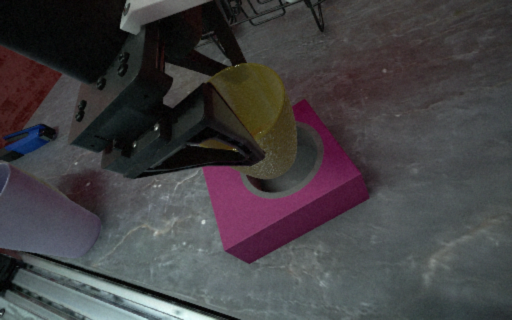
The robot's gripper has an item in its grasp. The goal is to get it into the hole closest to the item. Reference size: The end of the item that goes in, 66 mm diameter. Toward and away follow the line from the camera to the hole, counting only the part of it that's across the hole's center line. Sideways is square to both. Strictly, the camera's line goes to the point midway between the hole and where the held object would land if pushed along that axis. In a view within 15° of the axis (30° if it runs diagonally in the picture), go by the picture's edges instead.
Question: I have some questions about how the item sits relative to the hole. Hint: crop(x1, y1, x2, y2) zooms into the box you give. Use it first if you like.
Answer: crop(190, 20, 380, 210)
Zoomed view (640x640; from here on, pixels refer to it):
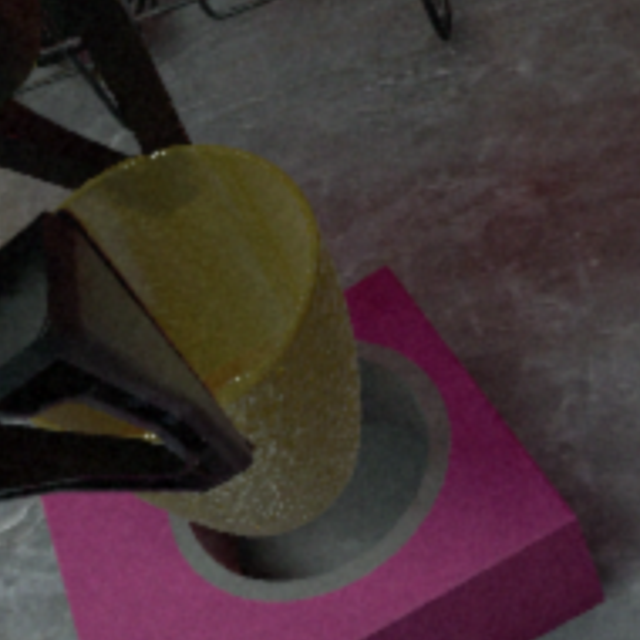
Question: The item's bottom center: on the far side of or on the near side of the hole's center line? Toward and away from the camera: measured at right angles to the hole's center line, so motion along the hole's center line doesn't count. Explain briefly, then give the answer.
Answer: Bottom at [270, 452], hole at [300, 462]
Gap along the axis ≈ 3.6 mm
Pushed straight in, it lands at [275, 458]
Its miss has a component of 17.8 px to the far side
Scale that way ≈ 2.83 px/mm
Offset = 17.8 / 2.83 = 6.3 mm
Answer: far side
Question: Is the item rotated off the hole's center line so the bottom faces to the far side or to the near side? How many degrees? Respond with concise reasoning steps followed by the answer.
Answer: If it were straight, the item would be seen about 41° from end-on
It's seen about 32° from end-on
Its top leans 41 - 32 = 9° to the near side, so its bottom points to the far side
Answer: 9° to the far side
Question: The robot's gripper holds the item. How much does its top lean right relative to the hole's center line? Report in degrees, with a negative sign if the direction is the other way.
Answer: 1
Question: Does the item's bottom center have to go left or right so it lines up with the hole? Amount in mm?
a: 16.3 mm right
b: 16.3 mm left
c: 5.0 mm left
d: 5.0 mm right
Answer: d
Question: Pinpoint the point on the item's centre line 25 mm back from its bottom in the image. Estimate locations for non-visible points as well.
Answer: [238, 409]
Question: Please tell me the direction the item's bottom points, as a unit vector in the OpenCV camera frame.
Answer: [0.36, 0.41, 0.84]
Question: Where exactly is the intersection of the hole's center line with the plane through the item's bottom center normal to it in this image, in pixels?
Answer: [295, 455]
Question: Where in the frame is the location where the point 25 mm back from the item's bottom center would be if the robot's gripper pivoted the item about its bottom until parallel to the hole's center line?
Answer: [230, 400]
